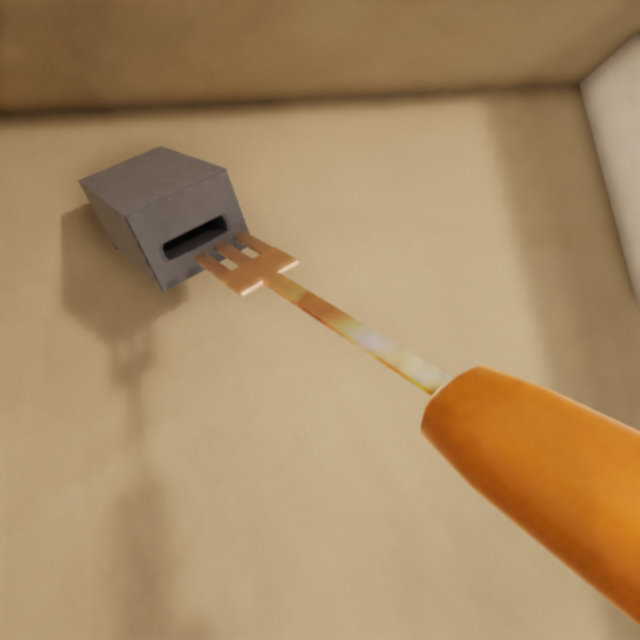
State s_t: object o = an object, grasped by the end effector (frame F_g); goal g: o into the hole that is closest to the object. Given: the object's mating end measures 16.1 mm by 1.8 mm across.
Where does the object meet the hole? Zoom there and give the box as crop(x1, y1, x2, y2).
crop(140, 120, 380, 360)
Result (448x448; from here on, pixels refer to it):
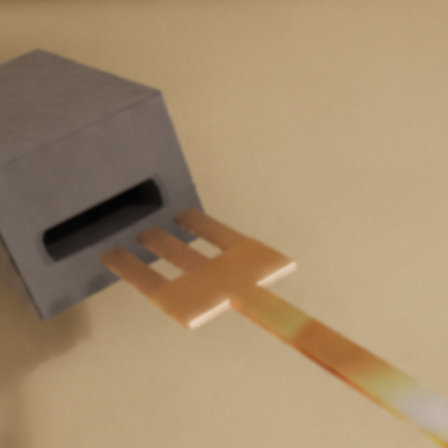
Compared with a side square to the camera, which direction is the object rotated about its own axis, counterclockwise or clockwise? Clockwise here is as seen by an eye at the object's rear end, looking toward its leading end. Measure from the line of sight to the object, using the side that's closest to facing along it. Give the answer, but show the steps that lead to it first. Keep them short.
Across its leading end, its midline runs from (98, 259) to (192, 209)
Square to the camera, that would run from (118, 281) to (173, 185)
So it's rolled about 34° clockwise
Answer: clockwise
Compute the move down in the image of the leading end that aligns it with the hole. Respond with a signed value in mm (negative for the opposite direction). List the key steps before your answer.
Leading end at (146, 233), hole at (104, 220)
Gap along the axis ≈ 13.1 mm
Pushed straight in, it lands at (109, 210)
Its miss has a component of 8.5 px up in the image
Scale that way ≈ 6.53 px/mm
Offset = 8.5 / 6.53 = 1.3 mm
Answer: 1.3
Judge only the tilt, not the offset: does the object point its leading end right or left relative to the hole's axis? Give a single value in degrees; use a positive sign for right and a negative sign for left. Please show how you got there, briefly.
Leading end at (146, 233)
50 mm back along its center line: (362, 361)
If it were straight, that would be at (355, 363)
The difference has a component of 6.6 px right
At about 8.47 px/mm, that's 6.6 / 8.47 = 0.8 mm
Its rear end leans asin(0.8 / 50) = 1° that way, so its leading end points left
Answer: -1
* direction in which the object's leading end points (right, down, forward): [-0.58, -0.36, 0.73]
